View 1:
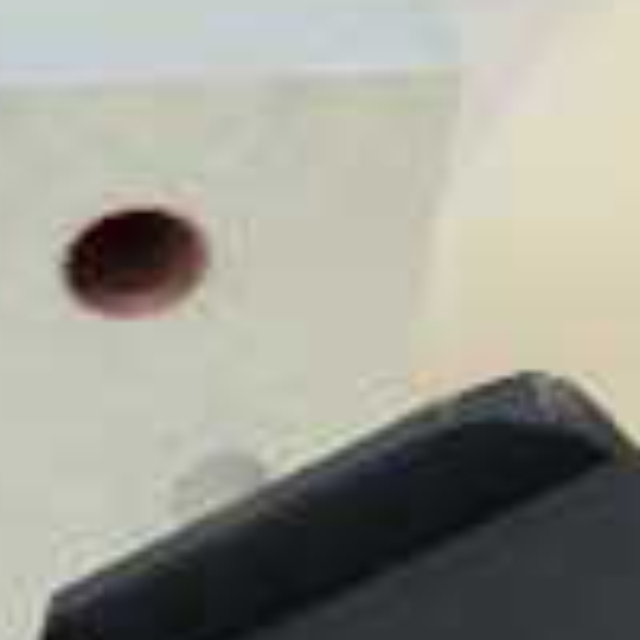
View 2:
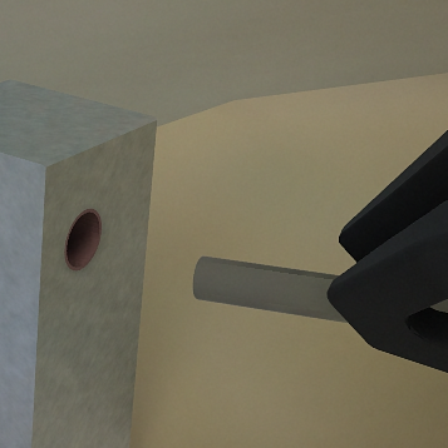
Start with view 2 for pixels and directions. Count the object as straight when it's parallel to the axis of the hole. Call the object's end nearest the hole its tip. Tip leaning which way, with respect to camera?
Toward the camera.
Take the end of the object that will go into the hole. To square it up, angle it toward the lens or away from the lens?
Away from the lens
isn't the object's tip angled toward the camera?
yes
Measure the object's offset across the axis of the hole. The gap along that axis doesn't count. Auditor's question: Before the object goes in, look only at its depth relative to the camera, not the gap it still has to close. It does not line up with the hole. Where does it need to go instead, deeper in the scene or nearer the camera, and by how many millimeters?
Nearer the camera, 3.3 mm
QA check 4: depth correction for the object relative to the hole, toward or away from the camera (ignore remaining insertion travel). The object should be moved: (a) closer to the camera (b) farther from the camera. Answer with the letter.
a
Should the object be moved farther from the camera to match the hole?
No
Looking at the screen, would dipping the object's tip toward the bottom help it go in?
No
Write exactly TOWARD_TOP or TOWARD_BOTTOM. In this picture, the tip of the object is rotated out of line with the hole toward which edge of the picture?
TOWARD_BOTTOM
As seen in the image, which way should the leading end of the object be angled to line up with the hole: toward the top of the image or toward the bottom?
top
